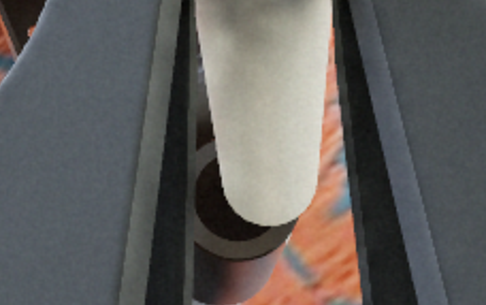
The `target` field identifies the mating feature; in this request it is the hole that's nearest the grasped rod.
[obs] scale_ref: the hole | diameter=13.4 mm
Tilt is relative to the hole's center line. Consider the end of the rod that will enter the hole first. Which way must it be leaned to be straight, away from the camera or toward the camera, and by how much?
Toward the camera, 3.4°
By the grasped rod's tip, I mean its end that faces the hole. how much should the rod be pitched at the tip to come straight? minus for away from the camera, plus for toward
+3.4°
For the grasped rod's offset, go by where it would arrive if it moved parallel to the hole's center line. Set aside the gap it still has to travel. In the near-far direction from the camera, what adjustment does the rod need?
Move it farther from the camera.
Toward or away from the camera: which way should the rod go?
Away from the camera
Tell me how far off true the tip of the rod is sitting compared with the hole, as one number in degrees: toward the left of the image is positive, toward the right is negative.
-5.3°
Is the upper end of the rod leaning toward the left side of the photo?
Yes
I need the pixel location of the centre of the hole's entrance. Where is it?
(238, 196)
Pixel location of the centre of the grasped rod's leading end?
(269, 178)
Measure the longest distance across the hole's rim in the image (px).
90
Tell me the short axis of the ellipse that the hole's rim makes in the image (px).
87
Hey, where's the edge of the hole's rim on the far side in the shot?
(251, 154)
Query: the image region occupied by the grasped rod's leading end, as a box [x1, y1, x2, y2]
[222, 132, 317, 225]
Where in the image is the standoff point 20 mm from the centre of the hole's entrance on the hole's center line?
(249, 157)
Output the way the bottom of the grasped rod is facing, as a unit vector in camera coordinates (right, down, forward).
[-0.02, 0.45, 0.89]
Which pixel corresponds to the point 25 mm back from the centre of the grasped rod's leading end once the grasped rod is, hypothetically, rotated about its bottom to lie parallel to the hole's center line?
(288, 121)
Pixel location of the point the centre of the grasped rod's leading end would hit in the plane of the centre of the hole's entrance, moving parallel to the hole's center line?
(260, 207)
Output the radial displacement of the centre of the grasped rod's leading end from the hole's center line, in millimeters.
3.7
